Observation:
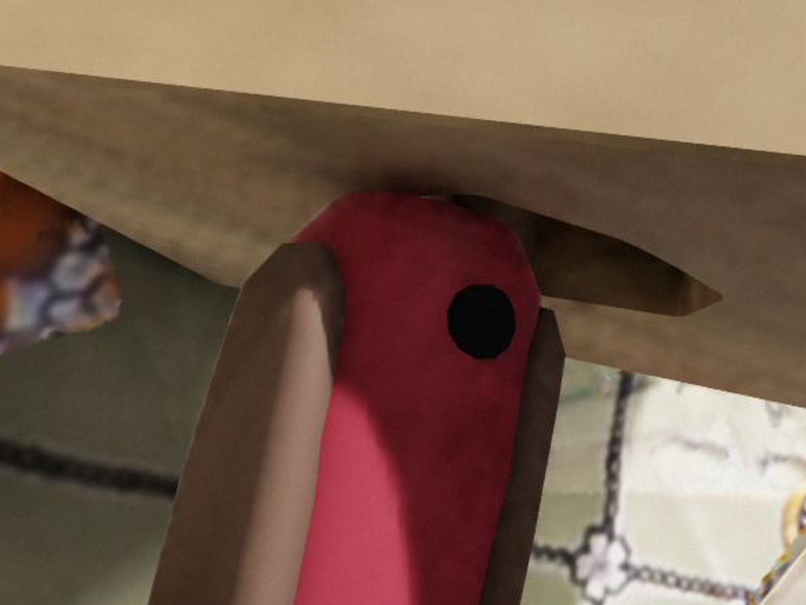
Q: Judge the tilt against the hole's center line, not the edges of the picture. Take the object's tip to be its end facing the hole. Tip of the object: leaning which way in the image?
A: Left

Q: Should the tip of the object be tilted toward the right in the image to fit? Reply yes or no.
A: yes

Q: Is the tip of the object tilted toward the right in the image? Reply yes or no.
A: no

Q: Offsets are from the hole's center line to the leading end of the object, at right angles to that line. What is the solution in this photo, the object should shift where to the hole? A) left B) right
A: B

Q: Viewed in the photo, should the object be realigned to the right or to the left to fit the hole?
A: Right

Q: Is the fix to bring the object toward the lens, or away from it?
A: Away from the lens, 10.0 mm.
